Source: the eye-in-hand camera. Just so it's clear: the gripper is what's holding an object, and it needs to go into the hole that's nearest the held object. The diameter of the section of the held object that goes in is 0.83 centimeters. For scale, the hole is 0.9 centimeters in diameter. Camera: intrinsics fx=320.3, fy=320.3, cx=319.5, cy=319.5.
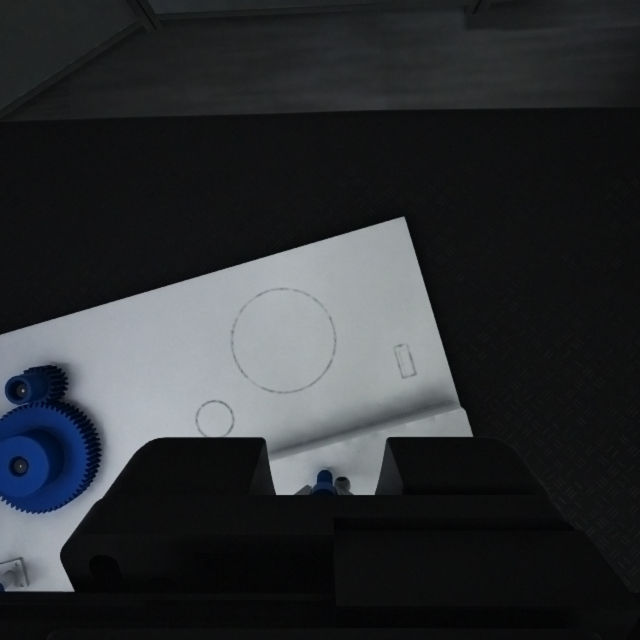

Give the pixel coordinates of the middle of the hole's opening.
(342, 485)
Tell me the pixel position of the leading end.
(324, 477)
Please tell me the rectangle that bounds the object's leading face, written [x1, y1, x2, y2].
[317, 469, 332, 485]
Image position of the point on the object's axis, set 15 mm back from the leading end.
(323, 490)
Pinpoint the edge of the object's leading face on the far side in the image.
(325, 485)
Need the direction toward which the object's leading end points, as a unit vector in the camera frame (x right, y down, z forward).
[0.05, 0.07, 1.00]
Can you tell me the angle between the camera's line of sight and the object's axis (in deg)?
22.3 deg
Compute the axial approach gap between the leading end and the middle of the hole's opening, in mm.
2.1 mm
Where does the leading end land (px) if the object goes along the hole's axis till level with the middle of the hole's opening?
(324, 475)
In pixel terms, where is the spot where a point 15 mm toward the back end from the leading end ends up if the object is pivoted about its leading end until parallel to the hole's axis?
(324, 491)
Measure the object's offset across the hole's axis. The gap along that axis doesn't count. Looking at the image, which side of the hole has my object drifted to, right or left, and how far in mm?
Left, 9.2 mm
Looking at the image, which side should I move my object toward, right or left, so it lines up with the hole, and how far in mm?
Right, 9.2 mm
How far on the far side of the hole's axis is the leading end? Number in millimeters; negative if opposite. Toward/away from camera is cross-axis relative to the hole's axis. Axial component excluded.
-5.4
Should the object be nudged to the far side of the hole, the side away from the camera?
Yes
